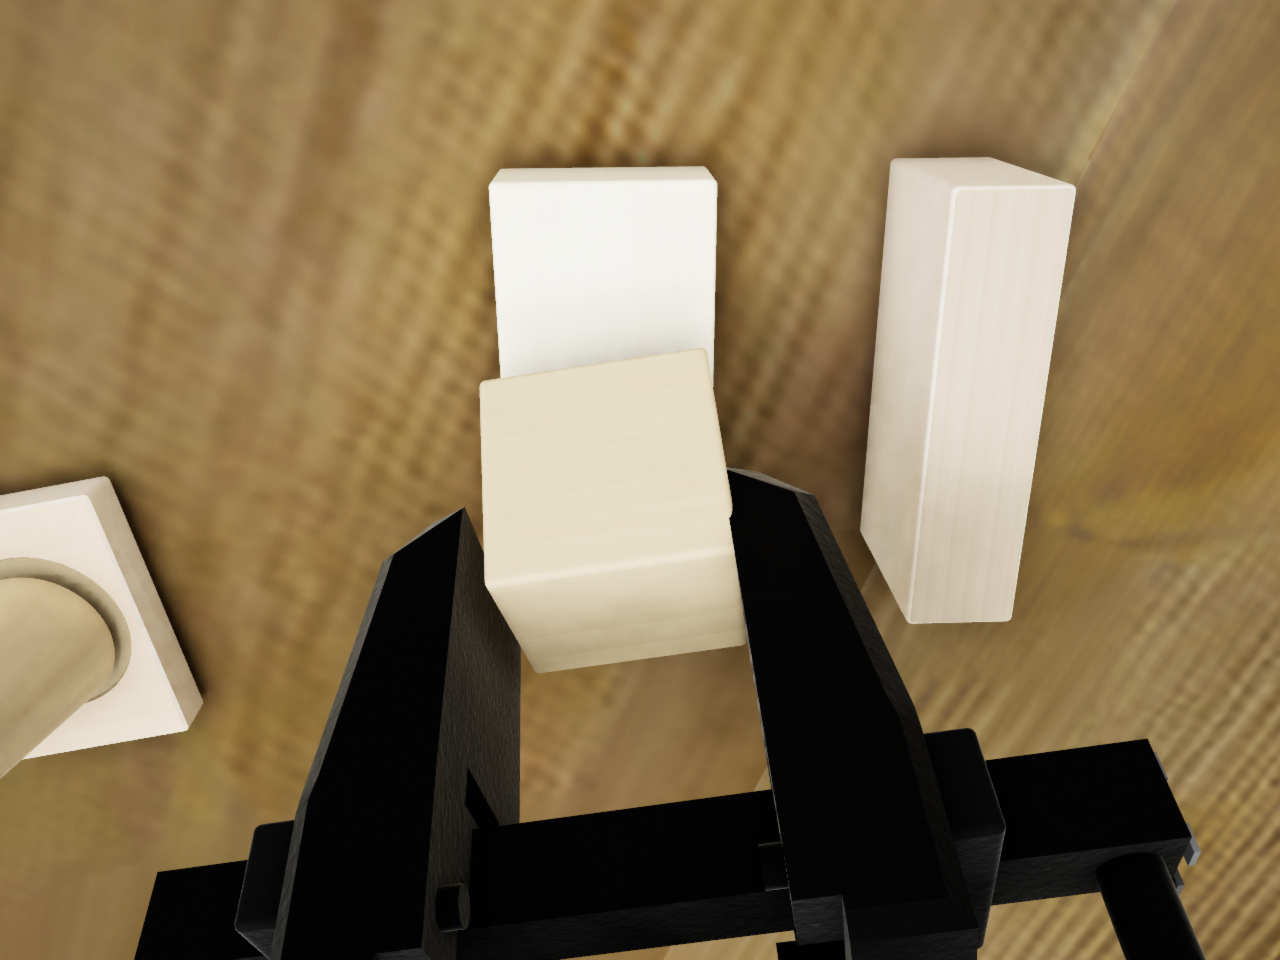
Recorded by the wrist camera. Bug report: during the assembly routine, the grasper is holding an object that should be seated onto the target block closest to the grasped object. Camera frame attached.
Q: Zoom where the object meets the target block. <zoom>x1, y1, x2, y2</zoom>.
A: <zoom>220, 40, 960, 780</zoom>
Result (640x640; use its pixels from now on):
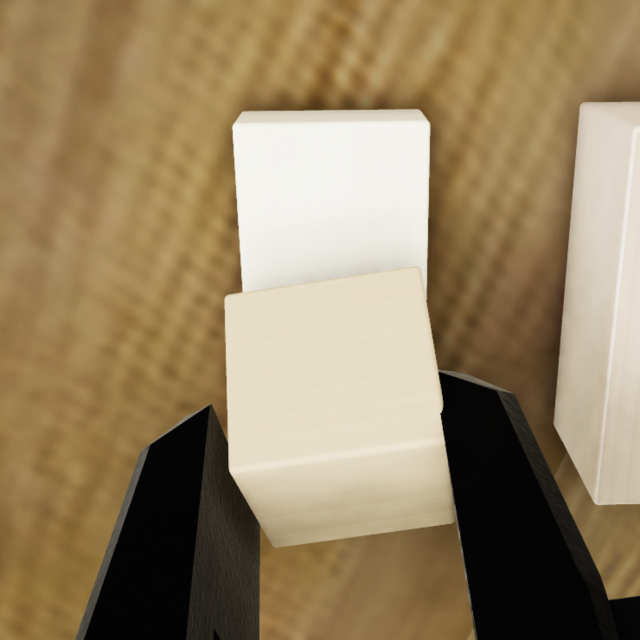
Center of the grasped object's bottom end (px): [335, 332]
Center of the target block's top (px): [335, 310]
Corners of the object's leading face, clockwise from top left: [223, 293], [420, 263], [430, 366], [264, 391]
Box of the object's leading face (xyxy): [223, 263, 430, 391]
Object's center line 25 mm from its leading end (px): [350, 481]
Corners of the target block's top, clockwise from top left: [230, 122], [431, 119], [424, 470], [253, 474]
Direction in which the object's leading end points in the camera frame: [-0.10, -0.85, 0.51]
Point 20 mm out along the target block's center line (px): [336, 356]
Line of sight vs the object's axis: 56°
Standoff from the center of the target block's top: 10 mm
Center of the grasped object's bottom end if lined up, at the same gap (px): [335, 333]
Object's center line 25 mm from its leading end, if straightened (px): [336, 400]
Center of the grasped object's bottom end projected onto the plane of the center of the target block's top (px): [335, 310]

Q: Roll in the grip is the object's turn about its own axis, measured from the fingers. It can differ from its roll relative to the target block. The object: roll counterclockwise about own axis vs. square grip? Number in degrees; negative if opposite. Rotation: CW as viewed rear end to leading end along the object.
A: -1

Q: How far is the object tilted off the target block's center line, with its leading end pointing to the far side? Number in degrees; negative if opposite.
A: -35

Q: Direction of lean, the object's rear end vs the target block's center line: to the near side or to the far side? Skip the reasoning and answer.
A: Far side

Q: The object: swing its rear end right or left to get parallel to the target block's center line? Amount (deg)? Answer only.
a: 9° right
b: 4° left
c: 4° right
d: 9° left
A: b

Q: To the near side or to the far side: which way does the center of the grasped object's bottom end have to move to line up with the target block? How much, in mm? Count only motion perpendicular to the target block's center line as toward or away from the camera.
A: 0 mm

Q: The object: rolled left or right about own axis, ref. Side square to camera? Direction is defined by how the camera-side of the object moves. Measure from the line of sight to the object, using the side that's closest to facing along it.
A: Left

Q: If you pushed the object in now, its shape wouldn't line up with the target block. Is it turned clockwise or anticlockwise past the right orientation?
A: It's turned anticlockwise past it.

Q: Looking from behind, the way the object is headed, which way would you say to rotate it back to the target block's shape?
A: Clockwise.
